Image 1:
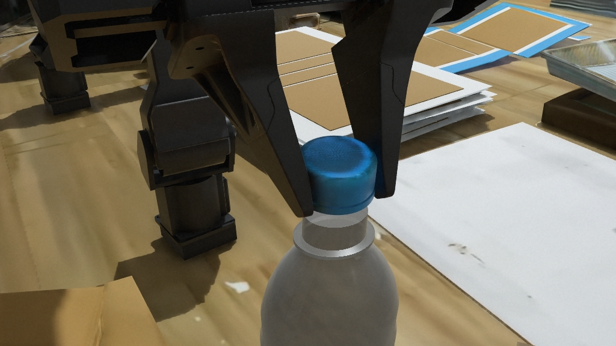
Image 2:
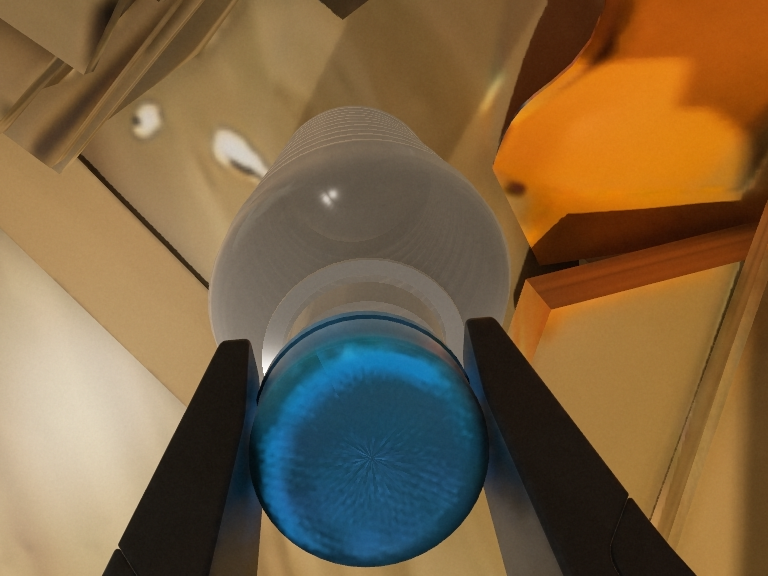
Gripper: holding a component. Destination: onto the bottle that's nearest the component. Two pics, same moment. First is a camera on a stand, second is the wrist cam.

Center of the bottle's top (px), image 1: (335, 209)
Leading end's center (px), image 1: (334, 189)
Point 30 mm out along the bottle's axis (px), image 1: (334, 141)
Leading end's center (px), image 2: (365, 419)
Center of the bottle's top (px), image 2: (365, 381)
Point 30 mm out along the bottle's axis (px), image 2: (381, 482)
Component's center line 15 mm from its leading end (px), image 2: (371, 455)
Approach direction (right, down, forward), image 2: [-0.08, -0.30, 0.95]
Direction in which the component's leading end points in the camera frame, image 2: [-0.07, -0.16, 0.98]
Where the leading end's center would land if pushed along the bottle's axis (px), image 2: (362, 395)
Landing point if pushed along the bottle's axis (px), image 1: (334, 206)

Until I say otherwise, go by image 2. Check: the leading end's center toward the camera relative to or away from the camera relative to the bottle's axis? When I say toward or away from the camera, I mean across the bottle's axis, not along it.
Away

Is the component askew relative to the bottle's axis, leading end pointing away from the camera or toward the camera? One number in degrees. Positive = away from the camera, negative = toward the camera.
8.6

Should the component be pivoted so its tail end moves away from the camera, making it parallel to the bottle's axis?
Yes

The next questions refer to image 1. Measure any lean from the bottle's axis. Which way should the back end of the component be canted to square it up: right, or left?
It should be canted left.
